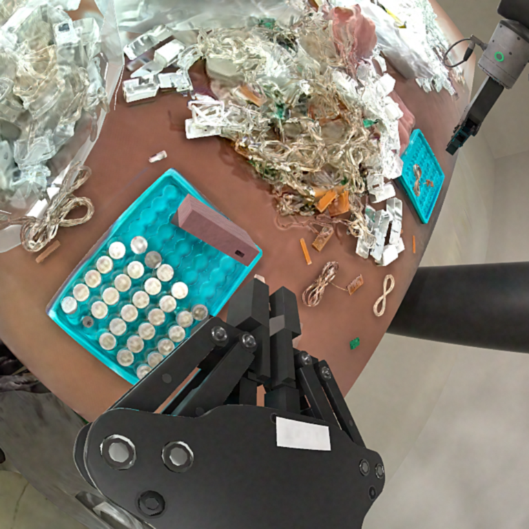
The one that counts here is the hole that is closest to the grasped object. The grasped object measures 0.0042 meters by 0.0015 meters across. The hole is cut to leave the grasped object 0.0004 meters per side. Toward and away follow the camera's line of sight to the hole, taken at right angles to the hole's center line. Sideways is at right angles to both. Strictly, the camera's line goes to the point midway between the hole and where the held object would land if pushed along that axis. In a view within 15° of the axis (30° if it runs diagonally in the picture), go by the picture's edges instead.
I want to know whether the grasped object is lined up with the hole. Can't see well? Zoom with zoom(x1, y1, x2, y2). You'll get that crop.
zoom(210, 220, 310, 320)
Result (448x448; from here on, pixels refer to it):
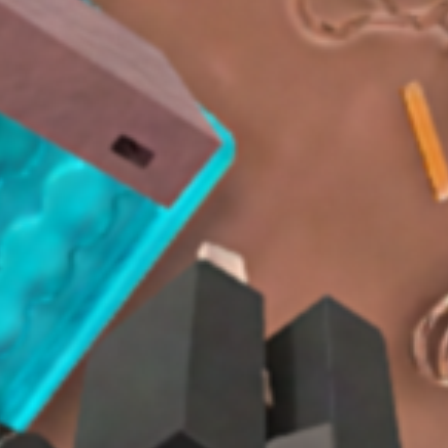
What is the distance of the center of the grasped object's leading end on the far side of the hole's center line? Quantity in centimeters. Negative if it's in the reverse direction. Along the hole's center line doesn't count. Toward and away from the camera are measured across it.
0.3
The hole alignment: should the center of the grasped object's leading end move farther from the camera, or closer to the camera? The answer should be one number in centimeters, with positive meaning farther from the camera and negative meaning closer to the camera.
-0.3
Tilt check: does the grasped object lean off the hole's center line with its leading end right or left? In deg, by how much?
Can't tell exactly from this view: probably between 19° left and 17° right. A closer look or another angle would help.
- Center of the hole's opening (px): (132,151)
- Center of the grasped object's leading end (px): (220,253)
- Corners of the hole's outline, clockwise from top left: (121,133), (156,154), (143,169), (109,149)
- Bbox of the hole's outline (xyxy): [109, 133, 156, 169]
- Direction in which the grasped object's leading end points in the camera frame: [-0.12, -0.53, 0.84]
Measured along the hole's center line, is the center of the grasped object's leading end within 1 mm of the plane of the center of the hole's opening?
No
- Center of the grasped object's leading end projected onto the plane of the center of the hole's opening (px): (165,158)
